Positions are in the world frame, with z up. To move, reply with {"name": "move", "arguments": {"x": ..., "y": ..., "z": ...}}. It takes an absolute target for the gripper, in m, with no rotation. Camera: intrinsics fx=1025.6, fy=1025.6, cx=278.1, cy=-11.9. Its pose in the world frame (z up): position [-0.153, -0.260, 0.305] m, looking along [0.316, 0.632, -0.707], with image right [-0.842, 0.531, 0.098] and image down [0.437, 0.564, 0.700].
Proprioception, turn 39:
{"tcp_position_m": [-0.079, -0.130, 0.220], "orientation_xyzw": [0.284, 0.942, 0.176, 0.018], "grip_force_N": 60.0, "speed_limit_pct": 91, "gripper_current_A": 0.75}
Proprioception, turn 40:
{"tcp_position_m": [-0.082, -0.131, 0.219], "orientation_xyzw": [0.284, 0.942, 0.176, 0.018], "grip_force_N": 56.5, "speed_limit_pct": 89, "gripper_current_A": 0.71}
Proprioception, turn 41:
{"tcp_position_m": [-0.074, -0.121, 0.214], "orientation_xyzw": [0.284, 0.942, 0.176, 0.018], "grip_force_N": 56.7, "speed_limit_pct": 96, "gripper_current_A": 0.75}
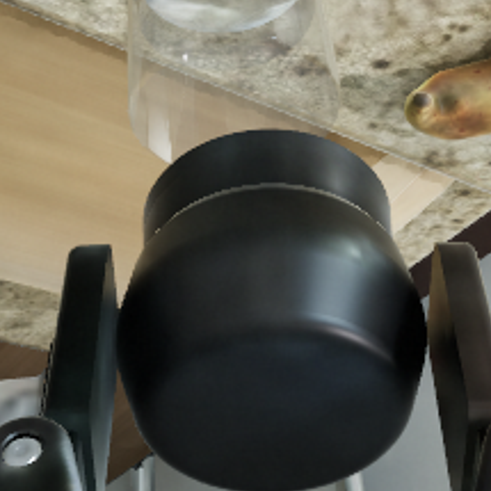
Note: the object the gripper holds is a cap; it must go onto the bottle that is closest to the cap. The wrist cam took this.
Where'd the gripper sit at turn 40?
[-0.082, -0.131, 0.219]
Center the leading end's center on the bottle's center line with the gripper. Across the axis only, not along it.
{"name": "move", "arguments": {"x": -0.073, "y": -0.127, "z": 0.214}}
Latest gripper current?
0.75 A
